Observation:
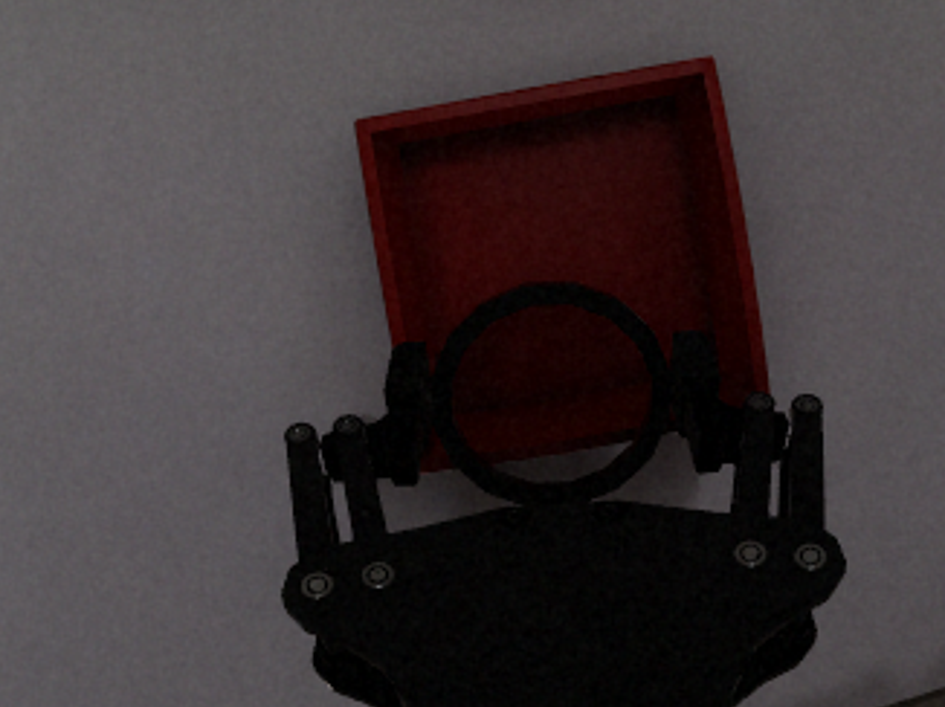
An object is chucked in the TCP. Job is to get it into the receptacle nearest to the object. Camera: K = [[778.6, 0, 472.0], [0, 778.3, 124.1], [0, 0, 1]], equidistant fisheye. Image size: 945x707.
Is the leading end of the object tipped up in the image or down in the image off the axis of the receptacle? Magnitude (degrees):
Can't tell exactly from this view: probably between 19 degrees up and 9 degrees down. A closer look or another angle would help.
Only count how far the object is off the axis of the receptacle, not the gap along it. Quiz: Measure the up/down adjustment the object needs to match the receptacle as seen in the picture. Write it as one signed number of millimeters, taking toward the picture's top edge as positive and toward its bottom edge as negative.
+29.3 mm
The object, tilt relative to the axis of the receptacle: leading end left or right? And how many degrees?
Can't tell exactly from this view: somewhere between 13 degrees left and 15 degrees right. A closer look or another angle would help.
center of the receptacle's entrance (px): (567, 271)
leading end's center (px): (551, 394)
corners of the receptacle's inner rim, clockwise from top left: (368, 131), (703, 71), (758, 401), (427, 461)
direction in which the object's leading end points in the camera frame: [0.07, 0.02, 1.00]
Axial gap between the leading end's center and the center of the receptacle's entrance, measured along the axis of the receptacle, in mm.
Can't tell exactly from nearly end-on: probably 0 to 10 mm. A look from the side would settle it.
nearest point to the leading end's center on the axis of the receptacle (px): (569, 274)
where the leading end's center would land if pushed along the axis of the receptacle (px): (550, 389)
